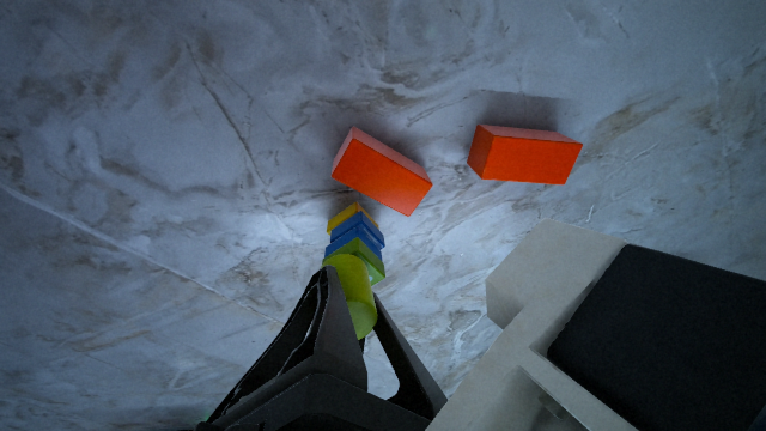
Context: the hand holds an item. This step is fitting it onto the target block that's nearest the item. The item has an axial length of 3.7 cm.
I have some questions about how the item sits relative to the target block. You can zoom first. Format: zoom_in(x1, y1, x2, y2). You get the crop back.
zoom_in(270, 190, 420, 340)
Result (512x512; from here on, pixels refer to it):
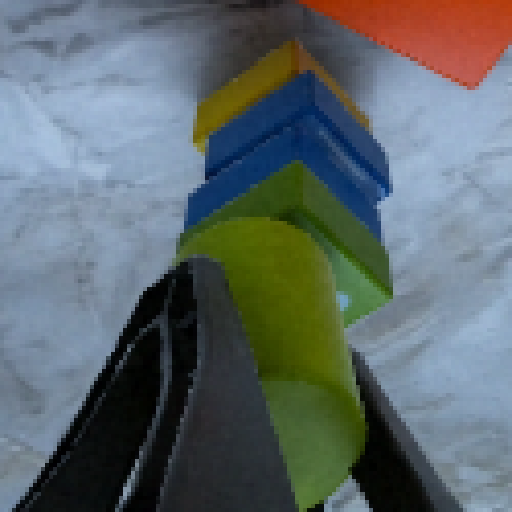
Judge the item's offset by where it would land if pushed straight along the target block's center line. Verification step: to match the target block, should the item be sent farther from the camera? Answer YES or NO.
YES
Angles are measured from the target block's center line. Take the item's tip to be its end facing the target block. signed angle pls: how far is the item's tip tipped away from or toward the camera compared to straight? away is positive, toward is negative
+5.0°
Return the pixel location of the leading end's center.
(249, 284)
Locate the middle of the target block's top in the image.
(284, 294)
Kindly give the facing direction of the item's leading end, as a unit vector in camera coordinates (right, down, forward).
[-0.18, -0.44, 0.88]
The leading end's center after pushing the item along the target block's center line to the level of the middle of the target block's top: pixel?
(249, 272)
